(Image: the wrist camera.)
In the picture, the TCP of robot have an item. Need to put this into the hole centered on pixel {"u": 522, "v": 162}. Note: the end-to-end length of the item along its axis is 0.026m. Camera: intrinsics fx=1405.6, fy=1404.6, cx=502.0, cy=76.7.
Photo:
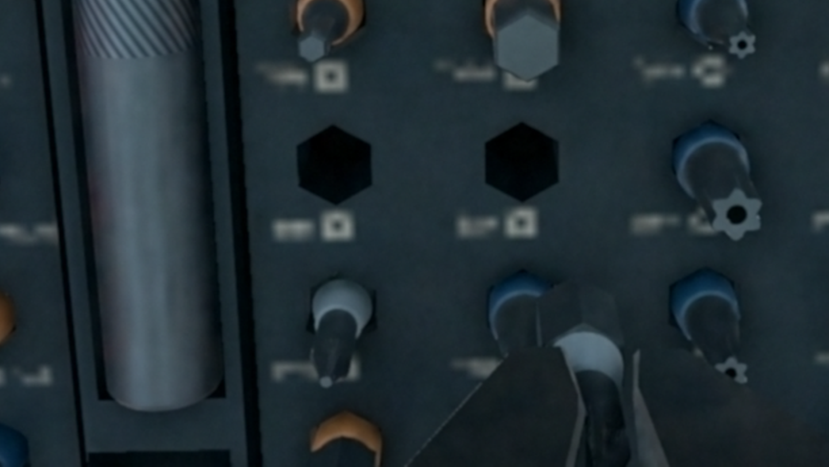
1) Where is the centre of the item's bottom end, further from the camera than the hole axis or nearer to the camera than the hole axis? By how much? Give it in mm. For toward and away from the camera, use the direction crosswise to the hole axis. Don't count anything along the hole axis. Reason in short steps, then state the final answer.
Leading end at (574, 313), hole at (522, 162)
Gap along the axis ≈ 19.2 mm
Pushed straight in, it lands at (560, 229)
Its miss has a component of 71.5 px further from the camera
Scale that way ≈ 9.78 px/mm
Offset = 71.5 / 9.78 = 7.3 mm
Final answer: 7.3 mm further
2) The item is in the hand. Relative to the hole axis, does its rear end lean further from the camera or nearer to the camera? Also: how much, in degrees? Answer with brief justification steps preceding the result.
If it were straight, the item would be seen about 25° from end-on
It's seen about 26° from end-on
Its rear end leans 26 - 25 = 1° further from the camera, so its leading end points nearer to the camera
Final answer: 1° further
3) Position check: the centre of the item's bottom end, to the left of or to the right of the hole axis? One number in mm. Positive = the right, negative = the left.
+2.8
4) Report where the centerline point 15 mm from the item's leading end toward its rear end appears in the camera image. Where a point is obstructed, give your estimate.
(588, 401)
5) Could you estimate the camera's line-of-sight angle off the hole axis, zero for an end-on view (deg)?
19
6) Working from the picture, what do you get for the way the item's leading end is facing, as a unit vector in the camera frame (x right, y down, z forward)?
[-0.02, -0.27, 0.96]
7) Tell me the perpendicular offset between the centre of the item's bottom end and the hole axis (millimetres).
7.8
